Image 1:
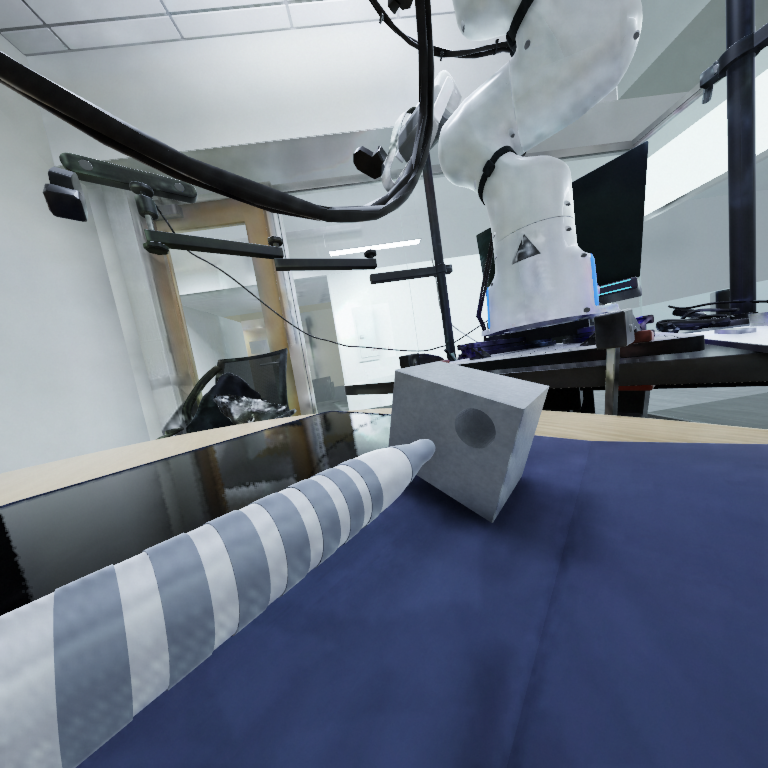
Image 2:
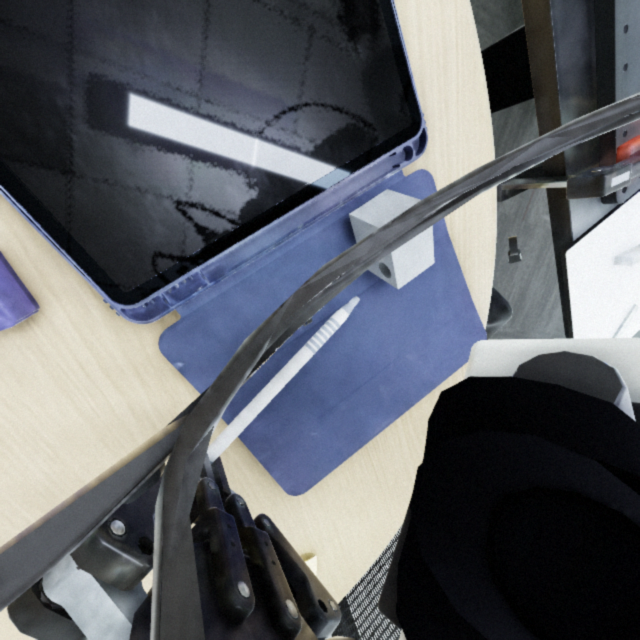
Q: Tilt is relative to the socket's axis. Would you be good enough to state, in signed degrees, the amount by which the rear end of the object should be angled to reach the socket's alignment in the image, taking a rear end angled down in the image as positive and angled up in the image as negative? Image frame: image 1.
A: +8°
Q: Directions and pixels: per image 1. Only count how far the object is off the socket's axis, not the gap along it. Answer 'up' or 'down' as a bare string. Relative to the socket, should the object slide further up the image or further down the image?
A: down
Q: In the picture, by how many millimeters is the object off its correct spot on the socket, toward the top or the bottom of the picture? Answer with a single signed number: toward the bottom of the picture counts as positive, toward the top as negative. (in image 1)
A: -6 mm
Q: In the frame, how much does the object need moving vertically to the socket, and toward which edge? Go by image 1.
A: 6 mm, toward the bottom edge
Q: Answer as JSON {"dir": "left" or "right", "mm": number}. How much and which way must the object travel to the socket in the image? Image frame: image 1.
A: {"dir": "left", "mm": 1}
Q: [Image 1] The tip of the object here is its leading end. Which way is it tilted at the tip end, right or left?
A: left
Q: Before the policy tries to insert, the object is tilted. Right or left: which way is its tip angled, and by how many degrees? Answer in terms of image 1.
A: Left, 7 degrees
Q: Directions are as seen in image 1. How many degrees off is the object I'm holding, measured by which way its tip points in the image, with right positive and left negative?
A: -7°
